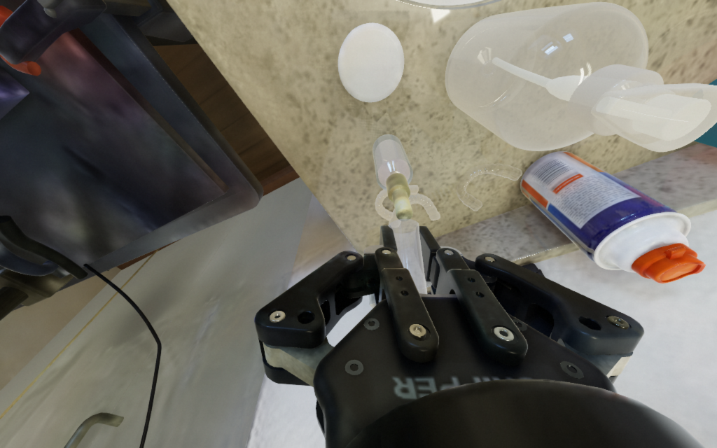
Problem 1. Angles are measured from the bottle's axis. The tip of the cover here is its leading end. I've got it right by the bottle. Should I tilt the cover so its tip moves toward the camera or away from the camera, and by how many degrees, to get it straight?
Tip away from the camera, 21°

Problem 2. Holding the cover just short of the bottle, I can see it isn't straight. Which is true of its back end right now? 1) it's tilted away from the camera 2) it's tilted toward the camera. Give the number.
1

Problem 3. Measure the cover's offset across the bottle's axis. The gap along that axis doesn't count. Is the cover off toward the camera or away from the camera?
away from the camera

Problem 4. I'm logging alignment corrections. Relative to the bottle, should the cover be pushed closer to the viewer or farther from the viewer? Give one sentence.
It should be pushed closer to the viewer.

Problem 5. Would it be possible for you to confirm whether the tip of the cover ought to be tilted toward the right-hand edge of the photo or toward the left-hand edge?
It ought to be tilted toward the left-hand edge.

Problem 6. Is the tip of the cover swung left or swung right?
It's swung right.

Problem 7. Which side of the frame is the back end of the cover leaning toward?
Left

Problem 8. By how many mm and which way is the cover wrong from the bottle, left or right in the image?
3.0 mm left

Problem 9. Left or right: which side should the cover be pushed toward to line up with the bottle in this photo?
right

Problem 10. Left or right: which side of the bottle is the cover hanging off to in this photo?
left
